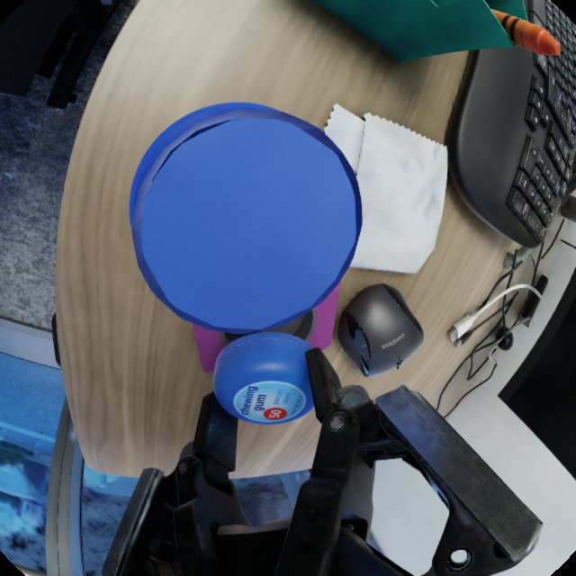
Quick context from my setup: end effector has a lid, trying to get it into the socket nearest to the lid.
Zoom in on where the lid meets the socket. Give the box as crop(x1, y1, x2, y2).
crop(120, 230, 350, 460)
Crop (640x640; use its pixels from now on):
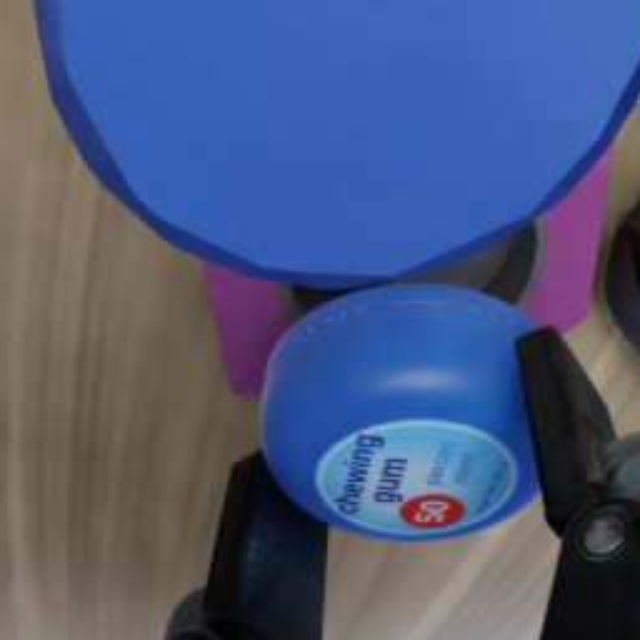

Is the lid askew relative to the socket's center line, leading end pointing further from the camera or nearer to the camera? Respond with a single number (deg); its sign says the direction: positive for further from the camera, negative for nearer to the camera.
5

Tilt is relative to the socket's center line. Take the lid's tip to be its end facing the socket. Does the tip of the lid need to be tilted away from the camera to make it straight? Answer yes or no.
no

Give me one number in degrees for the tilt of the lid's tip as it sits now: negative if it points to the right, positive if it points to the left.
-15°

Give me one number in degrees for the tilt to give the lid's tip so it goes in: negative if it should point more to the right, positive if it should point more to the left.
+15°

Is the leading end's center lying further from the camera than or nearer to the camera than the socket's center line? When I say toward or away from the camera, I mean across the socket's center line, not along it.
Nearer

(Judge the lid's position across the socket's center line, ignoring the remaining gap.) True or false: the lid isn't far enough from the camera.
True

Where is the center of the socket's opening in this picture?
(418, 274)

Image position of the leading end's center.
(414, 392)

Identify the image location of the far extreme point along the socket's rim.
(452, 354)

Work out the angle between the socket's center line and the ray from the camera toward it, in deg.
41°

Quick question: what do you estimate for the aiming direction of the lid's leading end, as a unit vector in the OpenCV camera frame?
[-0.08, -0.49, 0.87]

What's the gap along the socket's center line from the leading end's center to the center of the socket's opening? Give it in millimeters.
34.5 mm

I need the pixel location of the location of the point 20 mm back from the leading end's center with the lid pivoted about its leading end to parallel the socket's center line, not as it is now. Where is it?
(449, 475)

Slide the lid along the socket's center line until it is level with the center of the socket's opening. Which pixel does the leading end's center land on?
(369, 280)
